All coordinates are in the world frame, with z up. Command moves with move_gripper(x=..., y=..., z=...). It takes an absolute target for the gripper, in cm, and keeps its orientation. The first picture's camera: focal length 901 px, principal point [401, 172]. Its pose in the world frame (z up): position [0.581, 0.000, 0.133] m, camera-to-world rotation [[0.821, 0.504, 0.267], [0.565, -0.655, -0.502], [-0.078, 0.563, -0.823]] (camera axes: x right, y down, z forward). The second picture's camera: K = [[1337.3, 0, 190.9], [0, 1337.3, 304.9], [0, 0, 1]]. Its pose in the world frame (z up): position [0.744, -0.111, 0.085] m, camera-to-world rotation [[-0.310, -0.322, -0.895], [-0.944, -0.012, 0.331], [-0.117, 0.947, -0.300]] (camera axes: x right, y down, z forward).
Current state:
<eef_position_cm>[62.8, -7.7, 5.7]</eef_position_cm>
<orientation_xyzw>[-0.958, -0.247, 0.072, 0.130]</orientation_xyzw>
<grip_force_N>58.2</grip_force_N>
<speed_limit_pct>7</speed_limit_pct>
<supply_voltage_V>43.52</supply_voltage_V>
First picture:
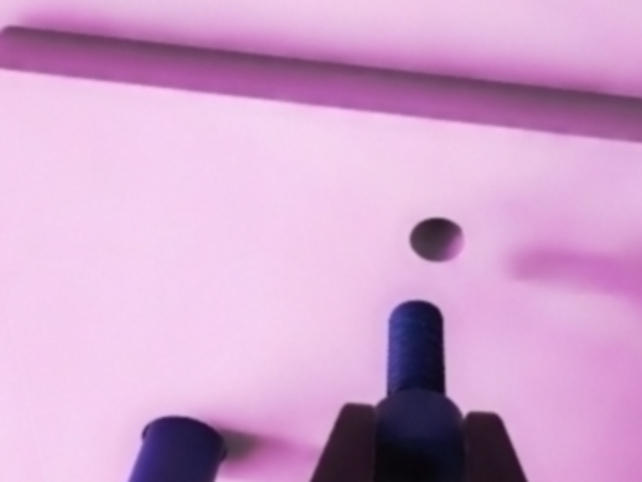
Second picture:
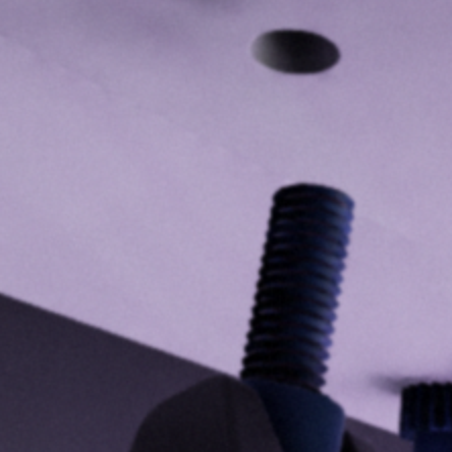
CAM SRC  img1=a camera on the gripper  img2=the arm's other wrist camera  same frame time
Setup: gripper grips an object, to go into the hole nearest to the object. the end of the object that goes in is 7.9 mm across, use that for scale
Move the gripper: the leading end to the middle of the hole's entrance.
move_gripper(x=62.9, y=-7.4, z=4.1)
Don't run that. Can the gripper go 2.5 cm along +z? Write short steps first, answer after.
Now at [62.8, -7.7, 5.7]
Move by [0.0, 0.0, 2.5]
x: 62.8 + 0.0 = 62.8
y: -7.7 + 0.0 = -7.7
z: 5.7 + 2.5 = 8.2
Answer: move_gripper(x=62.8, y=-7.7, z=8.2)
